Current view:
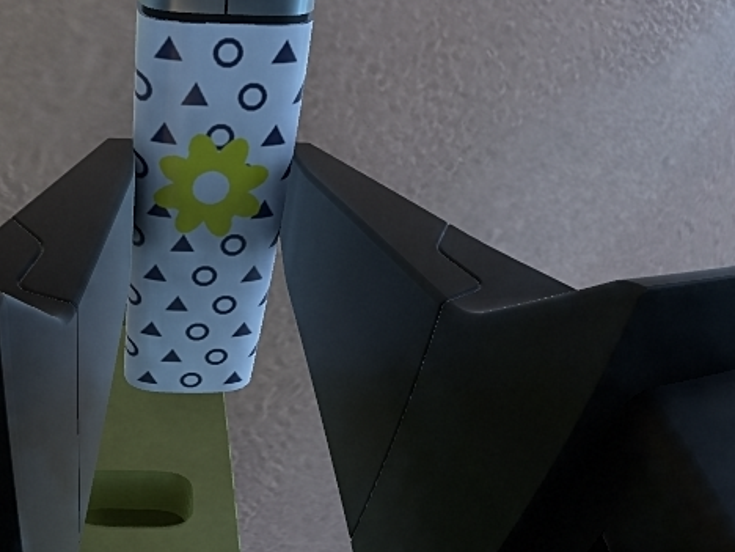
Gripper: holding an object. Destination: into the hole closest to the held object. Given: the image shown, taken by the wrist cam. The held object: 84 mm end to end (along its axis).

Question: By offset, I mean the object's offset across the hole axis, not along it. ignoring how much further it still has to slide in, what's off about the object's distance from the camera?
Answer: it's too far
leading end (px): (187, 370)
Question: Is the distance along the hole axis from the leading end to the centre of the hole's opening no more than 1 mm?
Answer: no
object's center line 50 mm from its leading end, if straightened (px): (210, 132)
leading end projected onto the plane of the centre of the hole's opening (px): (177, 449)
